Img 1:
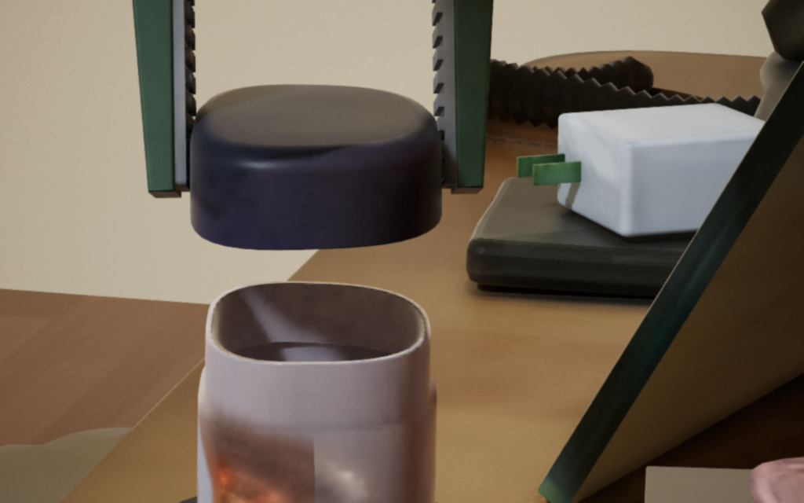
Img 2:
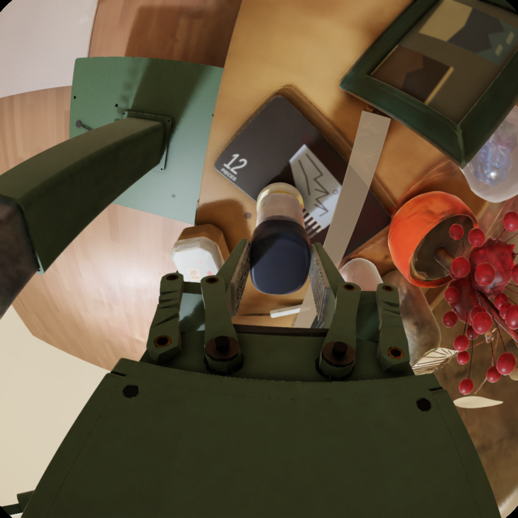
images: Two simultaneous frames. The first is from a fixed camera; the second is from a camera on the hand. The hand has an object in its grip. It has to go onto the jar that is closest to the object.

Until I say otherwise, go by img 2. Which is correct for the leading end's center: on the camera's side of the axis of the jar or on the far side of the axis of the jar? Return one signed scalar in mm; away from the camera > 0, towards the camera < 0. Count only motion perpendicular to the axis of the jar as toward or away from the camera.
-4.2
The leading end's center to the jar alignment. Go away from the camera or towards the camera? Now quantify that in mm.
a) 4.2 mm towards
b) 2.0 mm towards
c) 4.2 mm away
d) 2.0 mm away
c
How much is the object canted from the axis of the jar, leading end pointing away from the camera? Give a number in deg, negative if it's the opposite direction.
0
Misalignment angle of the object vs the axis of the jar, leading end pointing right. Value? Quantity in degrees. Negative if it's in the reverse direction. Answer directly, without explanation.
0
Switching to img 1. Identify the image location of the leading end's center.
(316, 208)
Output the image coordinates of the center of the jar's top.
(318, 319)
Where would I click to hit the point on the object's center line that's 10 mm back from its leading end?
(316, 154)
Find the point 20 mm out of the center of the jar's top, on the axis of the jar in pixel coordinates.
(319, 212)
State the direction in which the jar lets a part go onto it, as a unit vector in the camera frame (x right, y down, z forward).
[-0.01, 0.97, 0.25]
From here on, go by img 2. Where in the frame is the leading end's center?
(280, 253)
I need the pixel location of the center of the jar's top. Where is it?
(280, 243)
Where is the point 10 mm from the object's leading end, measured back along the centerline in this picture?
(280, 261)
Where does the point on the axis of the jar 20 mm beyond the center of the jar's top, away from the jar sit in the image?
(280, 258)
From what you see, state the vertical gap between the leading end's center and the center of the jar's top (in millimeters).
19.8
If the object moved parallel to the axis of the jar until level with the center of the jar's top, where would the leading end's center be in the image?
(279, 239)
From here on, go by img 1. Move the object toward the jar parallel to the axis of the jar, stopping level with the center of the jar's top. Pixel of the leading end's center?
(315, 313)
